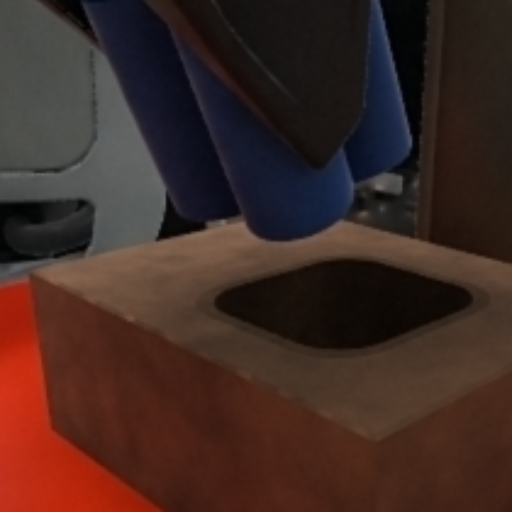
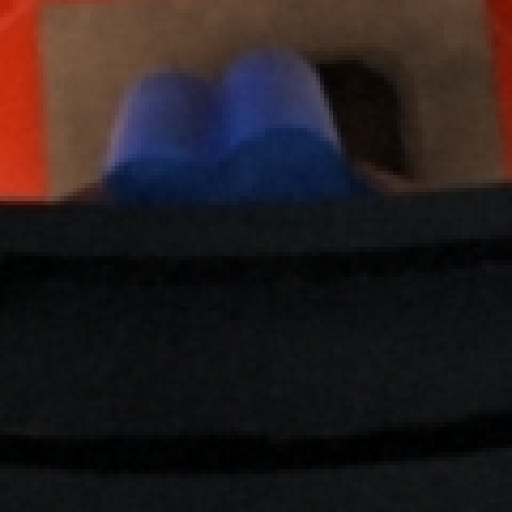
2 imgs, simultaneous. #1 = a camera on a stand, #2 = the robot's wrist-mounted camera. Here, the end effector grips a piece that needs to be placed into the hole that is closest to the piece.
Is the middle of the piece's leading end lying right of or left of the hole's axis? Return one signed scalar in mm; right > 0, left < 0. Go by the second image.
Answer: -15
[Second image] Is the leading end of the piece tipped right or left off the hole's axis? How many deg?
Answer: 6° left
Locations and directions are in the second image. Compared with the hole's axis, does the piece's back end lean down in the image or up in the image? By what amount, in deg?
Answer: 22° down
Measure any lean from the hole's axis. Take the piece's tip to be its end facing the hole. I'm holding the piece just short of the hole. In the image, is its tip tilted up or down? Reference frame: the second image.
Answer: Up
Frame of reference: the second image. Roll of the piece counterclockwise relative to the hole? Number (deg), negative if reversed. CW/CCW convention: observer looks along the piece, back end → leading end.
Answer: +7
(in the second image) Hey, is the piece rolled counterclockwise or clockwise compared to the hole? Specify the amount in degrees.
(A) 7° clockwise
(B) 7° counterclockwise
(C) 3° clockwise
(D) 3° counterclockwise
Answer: B
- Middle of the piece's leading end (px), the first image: [294, 173]
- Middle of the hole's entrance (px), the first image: [344, 297]
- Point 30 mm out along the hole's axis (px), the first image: [340, 124]
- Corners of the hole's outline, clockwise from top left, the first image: [191, 299], [349, 253], [494, 296], [337, 361]
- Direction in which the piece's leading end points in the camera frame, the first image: [0.20, 0.78, 0.60]
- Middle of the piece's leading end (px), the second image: [232, 150]
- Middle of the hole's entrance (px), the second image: [316, 152]
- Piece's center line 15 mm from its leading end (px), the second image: [233, 184]
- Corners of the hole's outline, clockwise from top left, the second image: [216, 71], [398, 52], [419, 230], [232, 249]
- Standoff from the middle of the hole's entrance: 19 mm
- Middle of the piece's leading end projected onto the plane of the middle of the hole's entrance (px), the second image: [241, 149]
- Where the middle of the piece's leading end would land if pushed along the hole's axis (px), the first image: [298, 276]
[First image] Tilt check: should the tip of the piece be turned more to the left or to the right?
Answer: left
